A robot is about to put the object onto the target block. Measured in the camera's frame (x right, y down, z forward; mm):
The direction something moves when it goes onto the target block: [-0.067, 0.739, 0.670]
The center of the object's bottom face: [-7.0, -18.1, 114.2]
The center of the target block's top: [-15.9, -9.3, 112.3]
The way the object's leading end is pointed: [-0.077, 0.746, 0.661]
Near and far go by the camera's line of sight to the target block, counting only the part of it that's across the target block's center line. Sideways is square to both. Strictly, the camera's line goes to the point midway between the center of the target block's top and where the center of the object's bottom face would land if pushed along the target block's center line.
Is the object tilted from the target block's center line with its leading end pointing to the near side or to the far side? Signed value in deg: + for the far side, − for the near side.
-1
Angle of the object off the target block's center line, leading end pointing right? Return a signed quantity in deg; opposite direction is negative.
-1
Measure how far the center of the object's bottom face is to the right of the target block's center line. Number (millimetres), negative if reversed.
+9
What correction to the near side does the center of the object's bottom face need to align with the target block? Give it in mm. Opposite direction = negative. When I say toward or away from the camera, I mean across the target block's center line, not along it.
+7
